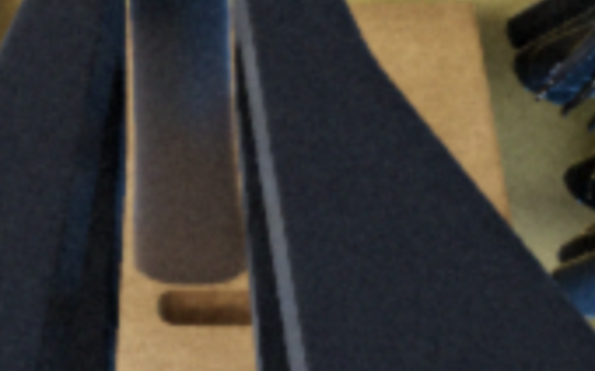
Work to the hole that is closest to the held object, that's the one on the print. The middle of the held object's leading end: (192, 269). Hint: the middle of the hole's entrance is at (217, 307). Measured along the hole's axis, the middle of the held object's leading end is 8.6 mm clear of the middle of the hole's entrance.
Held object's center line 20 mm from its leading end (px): (189, 182)
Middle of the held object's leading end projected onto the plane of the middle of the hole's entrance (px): (193, 306)
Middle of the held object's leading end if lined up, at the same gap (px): (217, 271)

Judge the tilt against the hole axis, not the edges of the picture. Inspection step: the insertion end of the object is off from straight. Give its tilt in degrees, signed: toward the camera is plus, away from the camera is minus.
-2.5°

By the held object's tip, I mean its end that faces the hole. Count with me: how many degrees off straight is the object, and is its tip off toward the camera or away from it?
2.5 degrees, away from the camera.

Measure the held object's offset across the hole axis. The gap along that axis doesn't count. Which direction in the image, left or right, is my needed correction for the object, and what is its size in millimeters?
Right, 3 mm

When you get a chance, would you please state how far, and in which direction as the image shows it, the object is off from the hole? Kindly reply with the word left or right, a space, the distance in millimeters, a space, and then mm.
left 3 mm
